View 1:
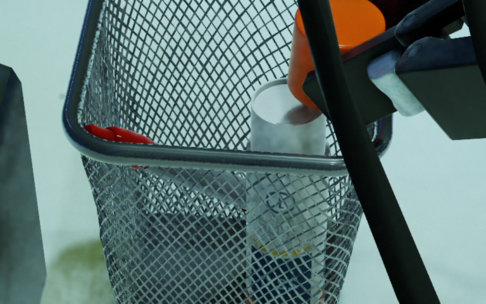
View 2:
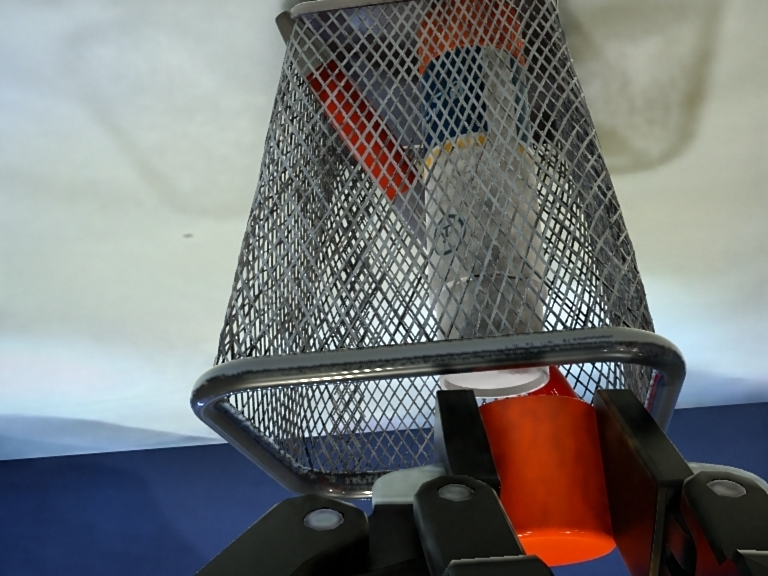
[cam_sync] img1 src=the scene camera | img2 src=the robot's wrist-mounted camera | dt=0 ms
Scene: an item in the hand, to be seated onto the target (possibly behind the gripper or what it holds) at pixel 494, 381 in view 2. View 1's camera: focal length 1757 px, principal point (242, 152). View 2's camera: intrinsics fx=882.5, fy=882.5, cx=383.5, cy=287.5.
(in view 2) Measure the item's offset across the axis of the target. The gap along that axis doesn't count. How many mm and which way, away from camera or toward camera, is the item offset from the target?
13.4 mm toward the camera.
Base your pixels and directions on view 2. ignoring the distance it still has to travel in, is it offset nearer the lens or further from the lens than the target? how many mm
nearer the lens, 13.4 mm
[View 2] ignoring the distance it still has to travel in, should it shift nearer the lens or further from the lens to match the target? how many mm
further from the lens, 13.4 mm
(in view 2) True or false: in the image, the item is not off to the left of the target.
True
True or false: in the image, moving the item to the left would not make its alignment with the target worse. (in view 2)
True
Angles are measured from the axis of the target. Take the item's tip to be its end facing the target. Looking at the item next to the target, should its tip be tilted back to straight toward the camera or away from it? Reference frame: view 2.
Its tip should be tilted back toward the camera.
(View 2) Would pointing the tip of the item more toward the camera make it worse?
No
